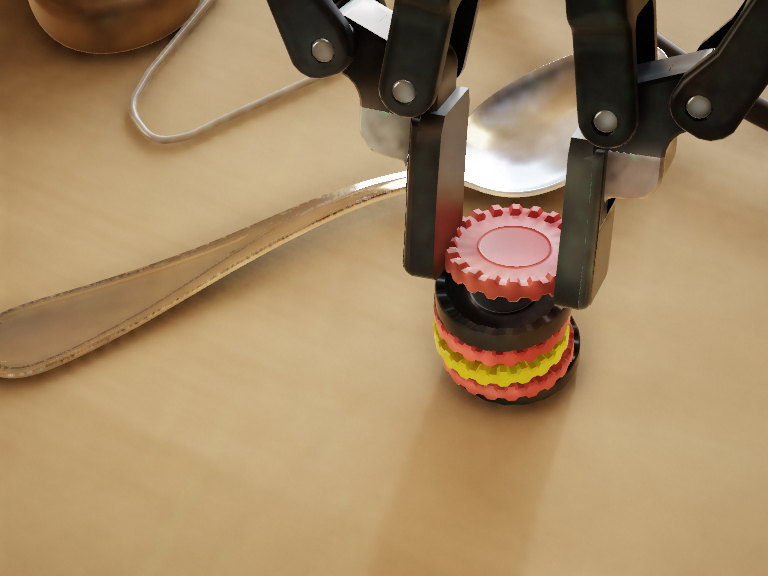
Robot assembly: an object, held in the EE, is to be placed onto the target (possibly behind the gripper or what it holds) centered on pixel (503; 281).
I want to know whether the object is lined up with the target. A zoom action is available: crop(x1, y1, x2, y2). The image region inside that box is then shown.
crop(390, 120, 710, 440)
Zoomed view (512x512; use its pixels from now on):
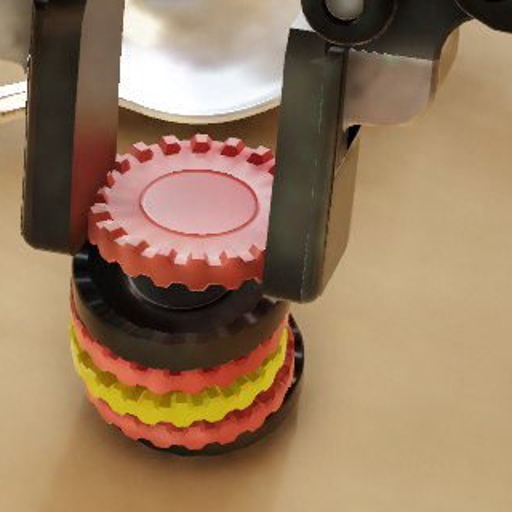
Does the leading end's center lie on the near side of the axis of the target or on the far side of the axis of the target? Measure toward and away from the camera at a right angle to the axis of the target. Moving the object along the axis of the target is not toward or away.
Near side
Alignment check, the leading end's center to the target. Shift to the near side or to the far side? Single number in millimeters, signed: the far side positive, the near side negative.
1
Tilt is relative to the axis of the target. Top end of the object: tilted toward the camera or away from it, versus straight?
Away
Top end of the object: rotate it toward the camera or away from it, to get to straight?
Toward
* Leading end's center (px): x=198, y=226
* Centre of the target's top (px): x=182, y=258
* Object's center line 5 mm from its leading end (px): x=199, y=196
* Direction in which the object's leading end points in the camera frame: [0.01, 0.81, 0.58]
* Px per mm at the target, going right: 7.0
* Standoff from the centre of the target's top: 9 mm
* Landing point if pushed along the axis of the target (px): x=199, y=265
